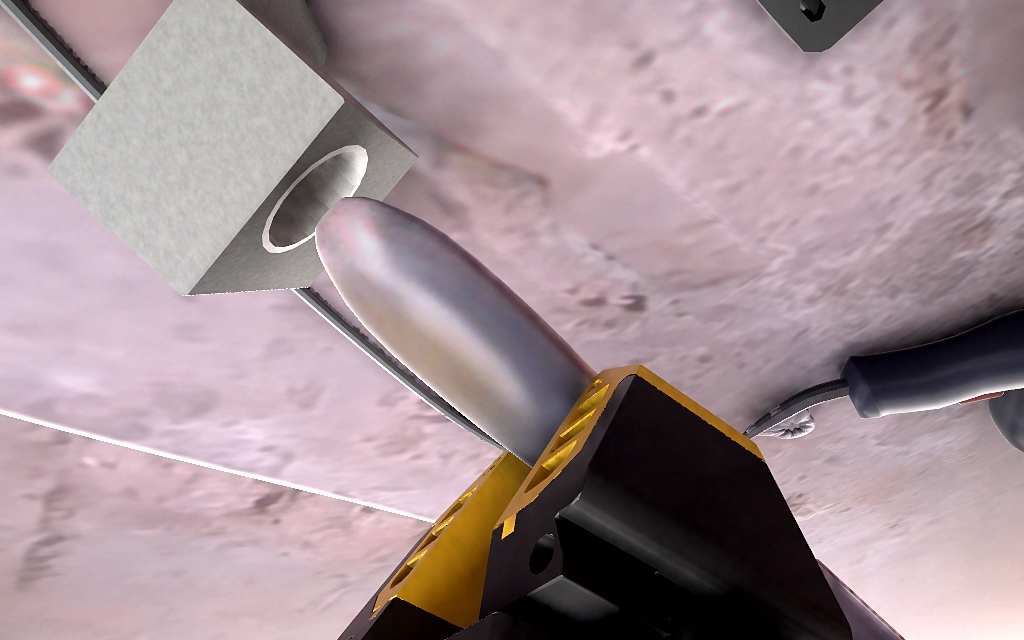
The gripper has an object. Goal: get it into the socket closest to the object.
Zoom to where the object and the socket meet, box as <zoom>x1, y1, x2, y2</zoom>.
<zoom>150, 0, 690, 540</zoom>
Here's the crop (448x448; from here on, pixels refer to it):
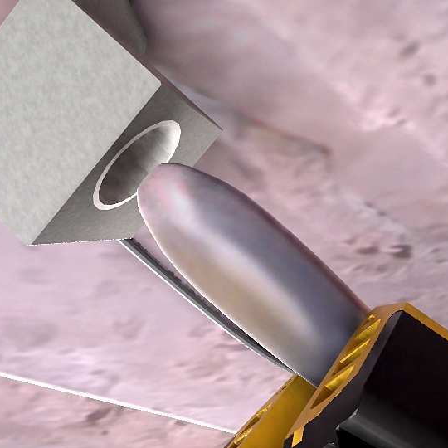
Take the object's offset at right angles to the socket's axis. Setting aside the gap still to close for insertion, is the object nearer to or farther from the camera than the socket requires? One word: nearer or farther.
nearer
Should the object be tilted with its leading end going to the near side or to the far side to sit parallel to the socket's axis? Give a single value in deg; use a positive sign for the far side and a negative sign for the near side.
7.3
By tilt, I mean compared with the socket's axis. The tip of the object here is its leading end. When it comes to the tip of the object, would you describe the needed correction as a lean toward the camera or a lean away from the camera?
Away
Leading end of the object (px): (150, 177)
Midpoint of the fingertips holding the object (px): (354, 346)
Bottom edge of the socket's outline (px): (102, 204)
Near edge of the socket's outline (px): (122, 151)
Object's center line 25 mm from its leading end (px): (212, 233)
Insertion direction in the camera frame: [-0.74, -0.67, 0.01]
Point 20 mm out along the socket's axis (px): (184, 208)
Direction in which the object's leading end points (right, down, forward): [-0.74, -0.67, -0.12]
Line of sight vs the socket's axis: 69.1°
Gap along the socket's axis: 8.6 mm
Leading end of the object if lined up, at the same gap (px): (158, 184)
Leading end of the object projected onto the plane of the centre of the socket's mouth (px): (129, 158)
